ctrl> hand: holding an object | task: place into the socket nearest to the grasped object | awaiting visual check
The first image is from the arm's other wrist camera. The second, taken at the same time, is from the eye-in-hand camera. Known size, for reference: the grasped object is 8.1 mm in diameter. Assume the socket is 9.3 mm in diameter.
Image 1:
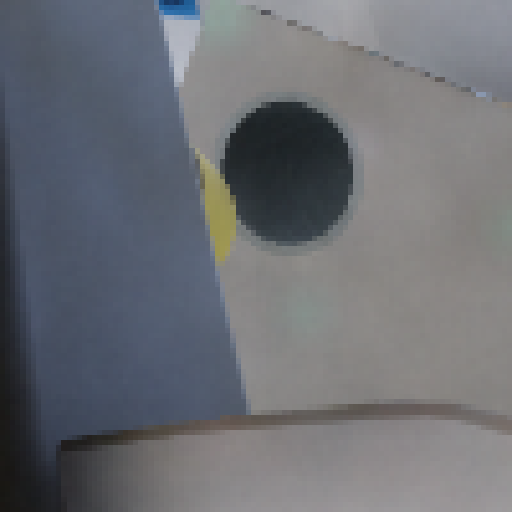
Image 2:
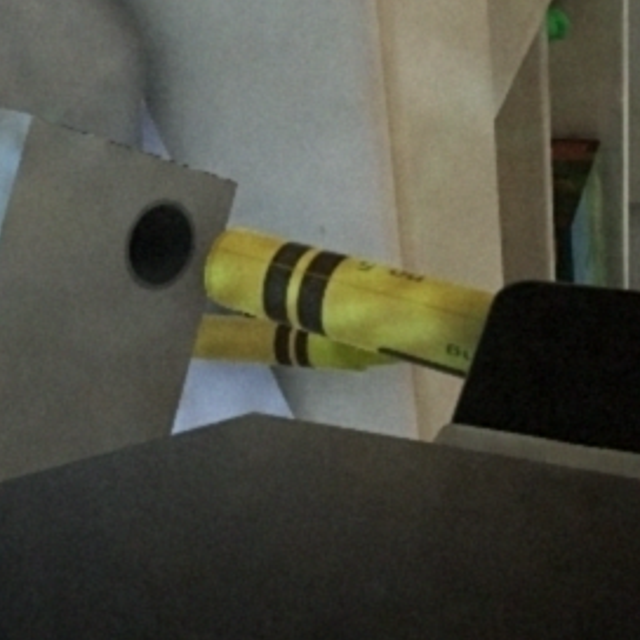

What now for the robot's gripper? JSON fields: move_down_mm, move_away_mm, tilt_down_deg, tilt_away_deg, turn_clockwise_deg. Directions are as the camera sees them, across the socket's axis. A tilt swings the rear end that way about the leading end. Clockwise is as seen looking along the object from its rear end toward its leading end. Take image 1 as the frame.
{"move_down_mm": -4.3, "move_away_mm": -0.9, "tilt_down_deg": 13, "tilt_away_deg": 3, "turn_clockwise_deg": 0}
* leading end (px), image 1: (172, 223)
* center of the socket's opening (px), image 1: (286, 171)
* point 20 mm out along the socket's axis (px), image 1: (164, 142)
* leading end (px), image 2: (225, 265)
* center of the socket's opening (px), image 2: (161, 244)
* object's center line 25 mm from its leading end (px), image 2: (451, 328)
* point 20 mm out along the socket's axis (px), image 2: (287, 280)
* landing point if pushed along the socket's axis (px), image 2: (132, 238)
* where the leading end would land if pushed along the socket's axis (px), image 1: (265, 236)

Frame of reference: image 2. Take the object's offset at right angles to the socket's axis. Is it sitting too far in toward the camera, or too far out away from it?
Too far in toward the camera

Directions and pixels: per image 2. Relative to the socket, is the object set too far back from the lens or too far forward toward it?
Too far forward toward the lens, 4.4 mm.
